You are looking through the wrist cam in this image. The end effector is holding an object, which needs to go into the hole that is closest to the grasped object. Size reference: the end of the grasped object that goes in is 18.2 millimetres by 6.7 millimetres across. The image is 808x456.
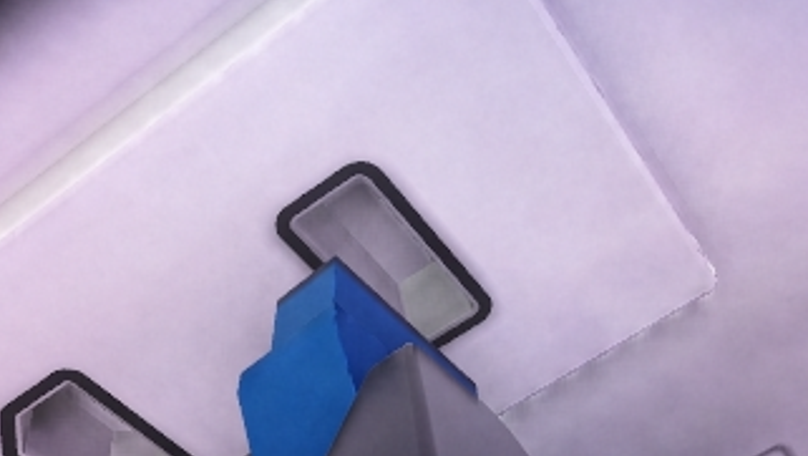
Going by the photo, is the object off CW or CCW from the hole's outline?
It's off 6° CCW.

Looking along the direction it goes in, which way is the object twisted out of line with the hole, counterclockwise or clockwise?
It's twisted 6° counterclockwise out of line.

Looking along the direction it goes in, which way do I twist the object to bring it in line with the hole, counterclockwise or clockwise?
Twist it 6° clockwise.

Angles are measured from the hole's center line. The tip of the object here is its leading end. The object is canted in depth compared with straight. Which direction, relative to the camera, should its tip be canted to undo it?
Toward the camera

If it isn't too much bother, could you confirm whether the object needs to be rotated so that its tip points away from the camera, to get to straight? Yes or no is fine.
No

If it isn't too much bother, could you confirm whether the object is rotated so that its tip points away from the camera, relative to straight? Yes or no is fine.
Yes

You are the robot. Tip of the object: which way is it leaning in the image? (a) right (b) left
a

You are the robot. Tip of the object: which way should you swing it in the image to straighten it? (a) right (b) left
b

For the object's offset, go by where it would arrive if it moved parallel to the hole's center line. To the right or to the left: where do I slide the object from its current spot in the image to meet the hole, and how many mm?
To the right, 2 mm

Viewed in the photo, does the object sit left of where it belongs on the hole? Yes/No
Yes
